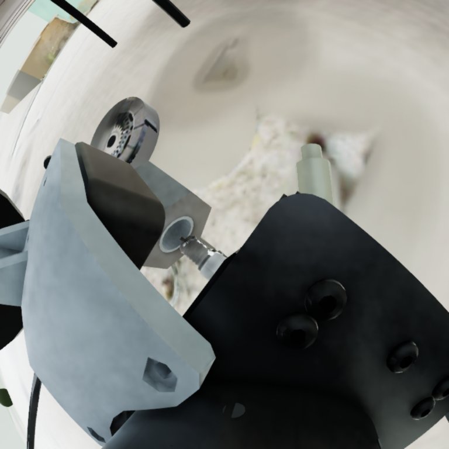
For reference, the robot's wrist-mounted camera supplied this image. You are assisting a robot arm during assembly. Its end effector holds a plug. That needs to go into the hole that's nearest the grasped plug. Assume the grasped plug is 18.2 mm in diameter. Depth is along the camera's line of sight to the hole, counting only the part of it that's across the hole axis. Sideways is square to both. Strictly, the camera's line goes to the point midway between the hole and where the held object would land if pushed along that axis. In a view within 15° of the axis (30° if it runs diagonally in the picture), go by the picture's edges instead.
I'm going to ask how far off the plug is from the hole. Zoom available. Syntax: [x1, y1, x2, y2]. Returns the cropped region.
[150, 200, 250, 300]
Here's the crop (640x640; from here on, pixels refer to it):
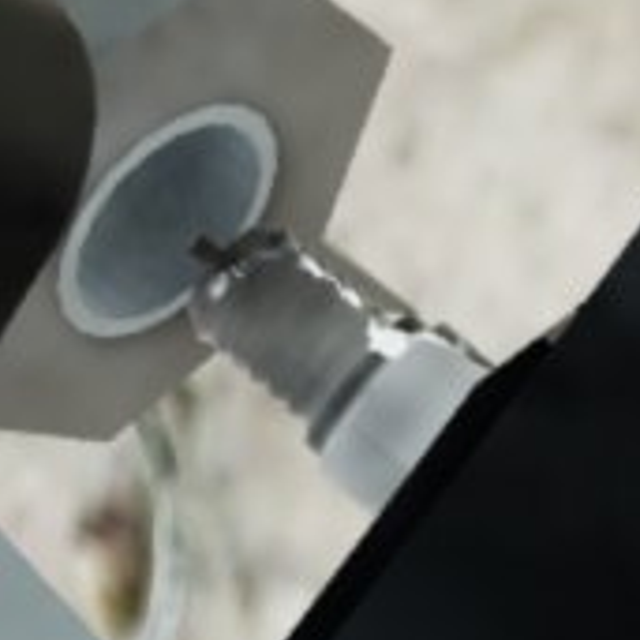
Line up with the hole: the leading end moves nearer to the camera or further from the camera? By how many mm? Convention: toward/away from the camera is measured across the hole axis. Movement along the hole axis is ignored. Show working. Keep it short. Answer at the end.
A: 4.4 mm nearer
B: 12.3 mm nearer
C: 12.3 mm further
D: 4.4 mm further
Leading end at [192, 240], hole at [171, 224]
Gap along the axis ≈ 0.2 mm
Pushed straight in, it lands at [191, 239]
Its miss has a component of 24.3 px further from the camera
Scale that way ≈ 5.54 px/mm
Offset = 24.3 / 5.54 = 4.4 mm
Answer: A
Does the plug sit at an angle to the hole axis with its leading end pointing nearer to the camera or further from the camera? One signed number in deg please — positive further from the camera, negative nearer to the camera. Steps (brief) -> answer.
If it were straight, the plug would be seen about 59° from end-on
It's seen about 73° from end-on
Its rear end leans 73 - 59 = 14° further from the camera, so its leading end points nearer to the camera
Answer: -14
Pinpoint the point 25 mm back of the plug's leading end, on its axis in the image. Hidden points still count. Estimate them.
[393, 408]
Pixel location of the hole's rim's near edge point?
[121, 178]
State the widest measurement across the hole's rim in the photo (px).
237 px
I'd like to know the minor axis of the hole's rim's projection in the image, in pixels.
126 px
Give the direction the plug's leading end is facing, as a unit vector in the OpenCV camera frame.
[-0.78, -0.60, 0.18]
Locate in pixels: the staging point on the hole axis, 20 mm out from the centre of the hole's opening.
[318, 357]
